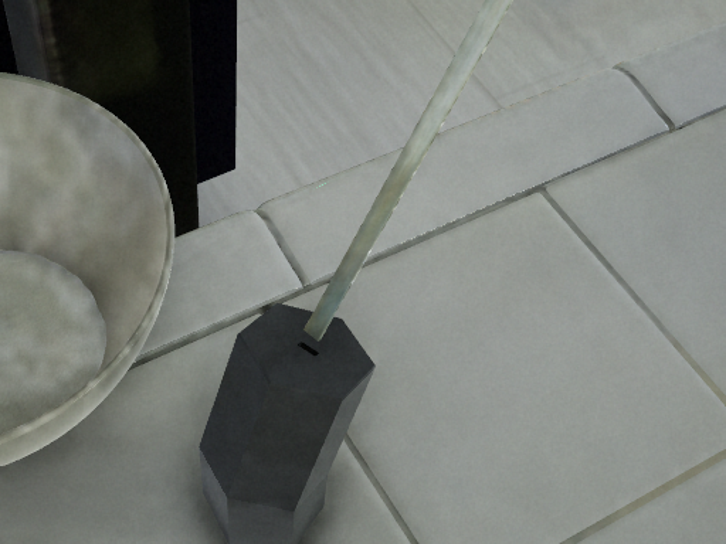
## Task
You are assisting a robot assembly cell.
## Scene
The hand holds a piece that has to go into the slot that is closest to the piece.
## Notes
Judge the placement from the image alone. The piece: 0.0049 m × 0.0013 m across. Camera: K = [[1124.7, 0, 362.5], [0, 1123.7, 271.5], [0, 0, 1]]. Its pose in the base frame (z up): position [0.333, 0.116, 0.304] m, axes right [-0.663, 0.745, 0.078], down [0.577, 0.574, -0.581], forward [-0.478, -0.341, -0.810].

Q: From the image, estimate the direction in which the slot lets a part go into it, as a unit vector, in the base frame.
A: [0.38, 0.01, -0.93]
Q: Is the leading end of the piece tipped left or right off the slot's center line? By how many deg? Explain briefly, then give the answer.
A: Leading end at [312, 334]
50 mm back along its center line: [395, 185]
If it were straight, that would be at [376, 171]
The difference has a component of 22.9 px right
At about 4.47 px/mm, that's 22.9 / 4.47 = 5.1 mm
Its tail end leans asin(5.1 / 50) = 6° that way, so its leading end points left
So: 6° left
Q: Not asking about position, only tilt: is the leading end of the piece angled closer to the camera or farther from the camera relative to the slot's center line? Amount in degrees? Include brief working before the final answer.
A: If it were straight, the piece would be seen about 52° from end-on
It's seen about 50° from end-on
Its tail end leans 52 - 50 = 2° closer to the camera, so its leading end points farther from the camera
So: 2° farther
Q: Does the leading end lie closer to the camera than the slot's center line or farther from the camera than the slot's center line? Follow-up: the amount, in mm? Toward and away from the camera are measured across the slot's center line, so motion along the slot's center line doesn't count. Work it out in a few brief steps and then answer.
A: Leading end at [312, 334], slot at [308, 348]
Gap along the axis ≈ 3.3 mm
Pushed straight in, it lands at [308, 344]
Its miss has a component of 4.5 px farther from the camera
Scale that way ≈ 2.51 px/mm
Offset = 4.5 / 2.51 = 1.8 mm
So: 1.8 mm farther
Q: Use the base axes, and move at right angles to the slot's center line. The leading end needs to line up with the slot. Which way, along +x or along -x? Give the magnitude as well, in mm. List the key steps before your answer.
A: Move right ≈ 0.4 mm, along [-0.42, 0.90, -0.16]
Move farther from the camera ≈ -1.8 mm, along [-0.83, -0.44, -0.34]
x: 0.4 × -0.42 + -1.8 × -0.83 = 1.3 mm
So: 1.3 mm +x
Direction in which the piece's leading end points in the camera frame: [-0.40, 0.70, 0.59]
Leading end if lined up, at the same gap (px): [312, 339]
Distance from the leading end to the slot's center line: 1.8 mm
